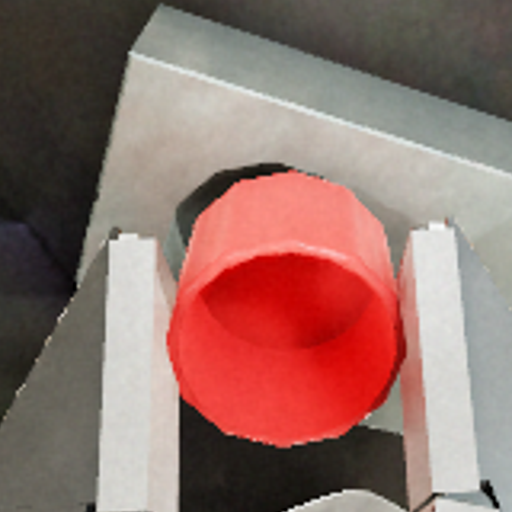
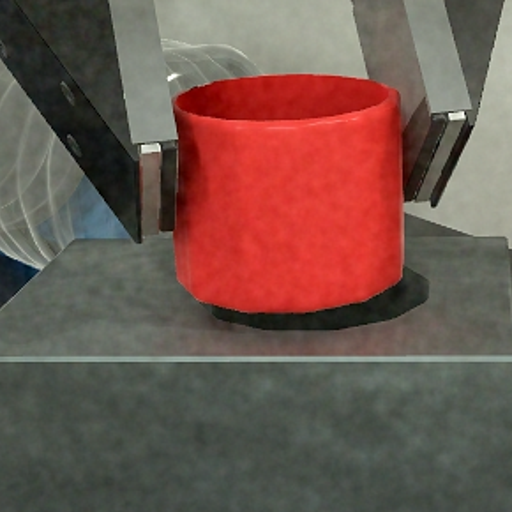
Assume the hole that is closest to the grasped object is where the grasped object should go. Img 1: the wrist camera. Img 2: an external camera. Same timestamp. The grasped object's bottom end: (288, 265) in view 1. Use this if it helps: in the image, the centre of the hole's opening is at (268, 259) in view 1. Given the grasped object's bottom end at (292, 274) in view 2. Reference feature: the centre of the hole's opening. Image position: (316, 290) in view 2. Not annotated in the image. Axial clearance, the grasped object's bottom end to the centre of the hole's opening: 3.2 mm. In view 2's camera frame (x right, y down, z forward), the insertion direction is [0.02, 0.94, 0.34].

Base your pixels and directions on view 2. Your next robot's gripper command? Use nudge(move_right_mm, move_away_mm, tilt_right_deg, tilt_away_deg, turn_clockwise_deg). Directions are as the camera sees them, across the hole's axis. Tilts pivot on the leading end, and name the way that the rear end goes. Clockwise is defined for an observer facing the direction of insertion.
nudge(3.6, 1.0, 0, 3, 0)
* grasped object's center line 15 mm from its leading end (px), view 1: (288, 306)
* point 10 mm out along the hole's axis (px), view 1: (266, 286)
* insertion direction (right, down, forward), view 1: [-0.07, -0.48, 0.87]
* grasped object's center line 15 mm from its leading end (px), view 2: (287, 183)
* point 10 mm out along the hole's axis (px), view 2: (313, 230)
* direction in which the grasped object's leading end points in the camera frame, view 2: [0.02, 0.92, 0.39]
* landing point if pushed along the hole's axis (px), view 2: (293, 293)
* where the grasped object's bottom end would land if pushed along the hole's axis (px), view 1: (289, 257)
